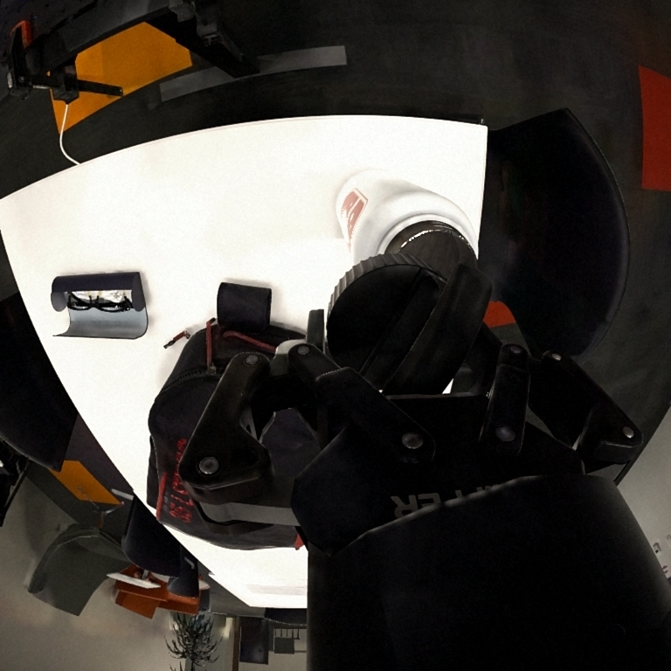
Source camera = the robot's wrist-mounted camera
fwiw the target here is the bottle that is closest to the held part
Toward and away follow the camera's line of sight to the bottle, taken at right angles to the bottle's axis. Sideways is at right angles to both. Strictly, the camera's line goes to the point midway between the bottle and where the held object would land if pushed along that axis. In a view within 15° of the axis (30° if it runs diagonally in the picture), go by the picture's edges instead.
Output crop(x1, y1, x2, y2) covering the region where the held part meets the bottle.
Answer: crop(200, 170, 540, 510)
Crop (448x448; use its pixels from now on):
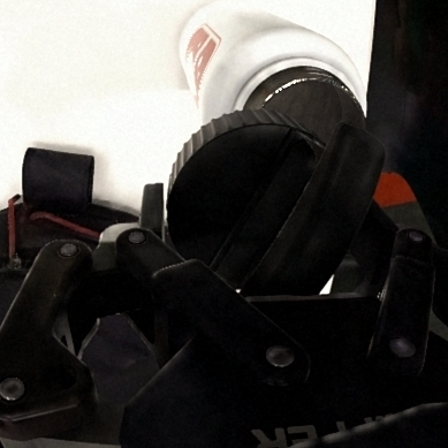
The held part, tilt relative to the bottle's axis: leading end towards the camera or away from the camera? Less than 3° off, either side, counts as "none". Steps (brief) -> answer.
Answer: If it were straight, the held part would be seen about 31° from end-on
It's seen about 27° from end-on
Its rear end leans 31 - 27 = 4° towards the camera, so its leading end points away from the camera
Answer: away
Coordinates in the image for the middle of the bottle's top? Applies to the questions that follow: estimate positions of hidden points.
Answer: (310, 138)
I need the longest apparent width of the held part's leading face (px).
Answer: 165 px
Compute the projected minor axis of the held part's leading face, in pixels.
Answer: 149 px
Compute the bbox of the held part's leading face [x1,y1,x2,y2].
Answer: [167, 107, 331, 259]
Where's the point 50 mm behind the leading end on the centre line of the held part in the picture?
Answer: (278, 257)
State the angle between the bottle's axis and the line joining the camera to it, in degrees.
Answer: 30°
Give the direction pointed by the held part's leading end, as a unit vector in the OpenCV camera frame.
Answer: [-0.02, -0.48, 0.88]
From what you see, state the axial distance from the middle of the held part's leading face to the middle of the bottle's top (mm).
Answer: 23.0 mm
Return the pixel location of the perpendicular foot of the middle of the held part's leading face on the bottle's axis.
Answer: (327, 159)
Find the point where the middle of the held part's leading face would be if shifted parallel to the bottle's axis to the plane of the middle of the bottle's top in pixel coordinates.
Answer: (241, 164)
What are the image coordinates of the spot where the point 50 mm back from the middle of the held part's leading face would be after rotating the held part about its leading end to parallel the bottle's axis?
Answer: (282, 266)
